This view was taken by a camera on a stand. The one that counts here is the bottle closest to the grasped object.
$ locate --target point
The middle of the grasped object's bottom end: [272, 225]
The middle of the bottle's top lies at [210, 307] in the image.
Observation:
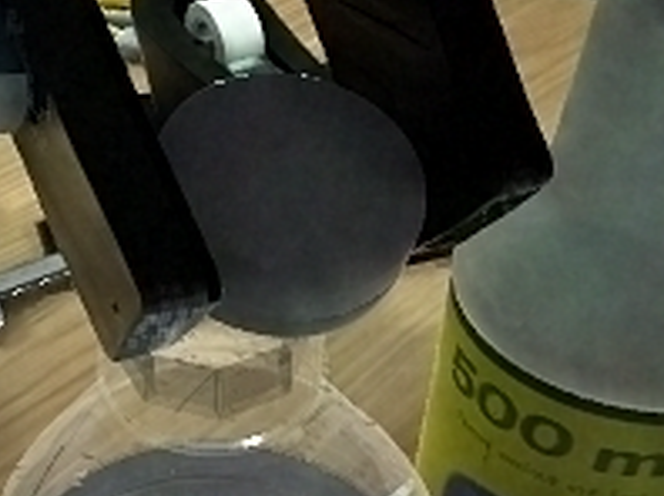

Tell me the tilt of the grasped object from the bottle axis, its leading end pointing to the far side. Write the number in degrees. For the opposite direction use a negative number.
18

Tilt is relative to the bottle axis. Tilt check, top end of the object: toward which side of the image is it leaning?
Right

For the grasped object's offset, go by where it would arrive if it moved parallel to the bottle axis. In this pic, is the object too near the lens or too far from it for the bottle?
Too far

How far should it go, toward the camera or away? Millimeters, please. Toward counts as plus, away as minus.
+2.2 mm

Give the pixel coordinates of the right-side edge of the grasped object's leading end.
[403, 237]

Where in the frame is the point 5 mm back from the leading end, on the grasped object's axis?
[282, 195]

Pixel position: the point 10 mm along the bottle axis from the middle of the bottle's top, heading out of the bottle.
[209, 231]

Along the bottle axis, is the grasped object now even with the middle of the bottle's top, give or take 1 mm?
no

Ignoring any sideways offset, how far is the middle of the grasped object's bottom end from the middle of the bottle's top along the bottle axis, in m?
0.0092 m

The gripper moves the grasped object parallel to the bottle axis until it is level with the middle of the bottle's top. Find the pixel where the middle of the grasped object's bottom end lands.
[269, 294]
